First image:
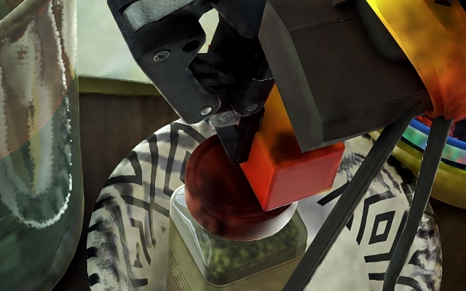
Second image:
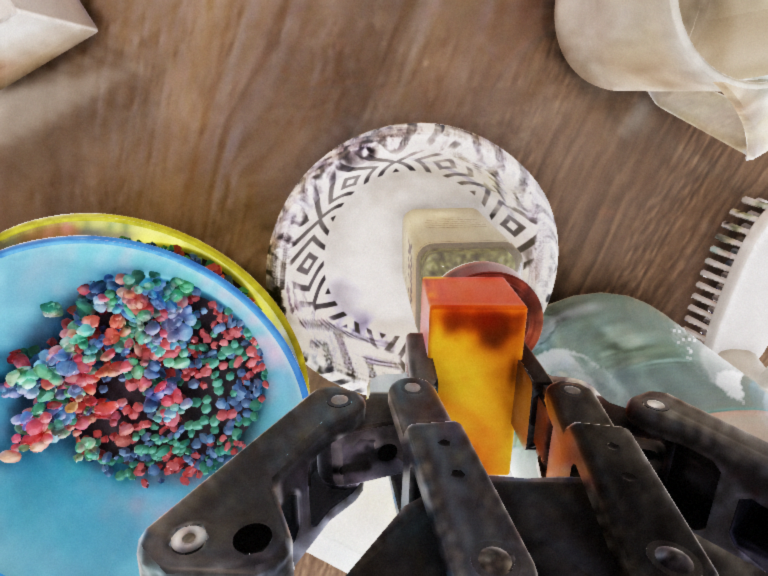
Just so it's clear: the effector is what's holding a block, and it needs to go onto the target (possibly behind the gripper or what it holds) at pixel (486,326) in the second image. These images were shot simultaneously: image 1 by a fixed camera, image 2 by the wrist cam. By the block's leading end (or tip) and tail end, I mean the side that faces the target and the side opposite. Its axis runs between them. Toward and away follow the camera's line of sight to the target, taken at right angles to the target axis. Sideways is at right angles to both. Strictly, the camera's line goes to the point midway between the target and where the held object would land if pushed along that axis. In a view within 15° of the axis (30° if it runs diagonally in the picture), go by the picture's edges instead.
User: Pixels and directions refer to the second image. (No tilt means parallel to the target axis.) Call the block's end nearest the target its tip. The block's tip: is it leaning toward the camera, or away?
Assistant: away

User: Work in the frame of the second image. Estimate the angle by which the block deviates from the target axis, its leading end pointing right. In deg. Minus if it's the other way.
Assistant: 1

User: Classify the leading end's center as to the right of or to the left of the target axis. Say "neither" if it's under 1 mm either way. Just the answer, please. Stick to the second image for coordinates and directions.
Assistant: left

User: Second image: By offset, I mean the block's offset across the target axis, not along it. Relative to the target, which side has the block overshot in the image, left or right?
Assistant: Left

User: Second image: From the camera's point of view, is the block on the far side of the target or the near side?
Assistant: The far side

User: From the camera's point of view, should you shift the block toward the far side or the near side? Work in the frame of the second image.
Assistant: The near side
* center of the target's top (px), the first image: (243, 174)
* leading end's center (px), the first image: (265, 139)
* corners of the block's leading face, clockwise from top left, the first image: (199, 89), (265, 69), (332, 190), (264, 213)
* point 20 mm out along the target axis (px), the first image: (246, 143)
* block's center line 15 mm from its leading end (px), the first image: (270, 116)
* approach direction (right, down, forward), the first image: [-0.06, 0.58, 0.81]
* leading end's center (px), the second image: (458, 354)
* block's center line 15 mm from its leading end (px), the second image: (465, 374)
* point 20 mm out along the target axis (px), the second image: (500, 353)
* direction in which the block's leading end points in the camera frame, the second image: [-0.01, -0.32, 0.95]
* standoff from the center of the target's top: 8.2 mm
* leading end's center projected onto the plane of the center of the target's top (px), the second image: (454, 343)
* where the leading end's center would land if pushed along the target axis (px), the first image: (263, 151)

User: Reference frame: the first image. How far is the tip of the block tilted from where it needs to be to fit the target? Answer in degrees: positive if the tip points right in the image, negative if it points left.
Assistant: -4°

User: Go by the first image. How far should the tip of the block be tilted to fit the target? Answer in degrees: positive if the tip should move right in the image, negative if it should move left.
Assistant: +4°
